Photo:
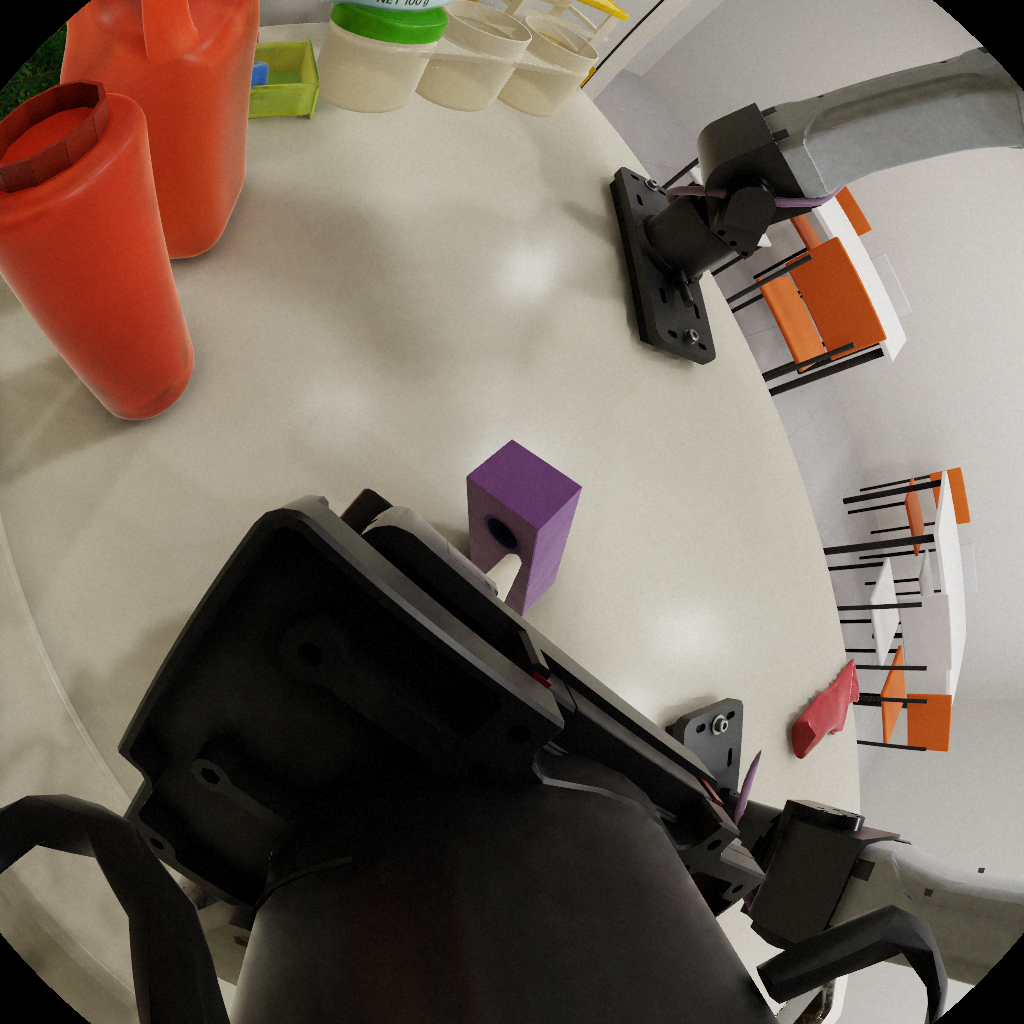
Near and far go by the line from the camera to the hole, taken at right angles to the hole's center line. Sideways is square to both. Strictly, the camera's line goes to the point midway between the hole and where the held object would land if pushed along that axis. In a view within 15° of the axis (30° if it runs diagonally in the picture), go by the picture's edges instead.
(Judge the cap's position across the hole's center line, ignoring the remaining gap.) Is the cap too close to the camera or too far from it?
Too close
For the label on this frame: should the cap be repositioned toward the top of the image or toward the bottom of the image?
Top
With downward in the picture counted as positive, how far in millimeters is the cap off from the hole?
+9.8 mm
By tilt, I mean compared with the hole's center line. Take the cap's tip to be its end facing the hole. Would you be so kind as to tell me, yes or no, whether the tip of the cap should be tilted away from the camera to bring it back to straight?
No
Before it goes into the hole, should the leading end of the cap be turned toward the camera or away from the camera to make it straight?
toward
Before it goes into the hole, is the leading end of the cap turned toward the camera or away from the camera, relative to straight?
away
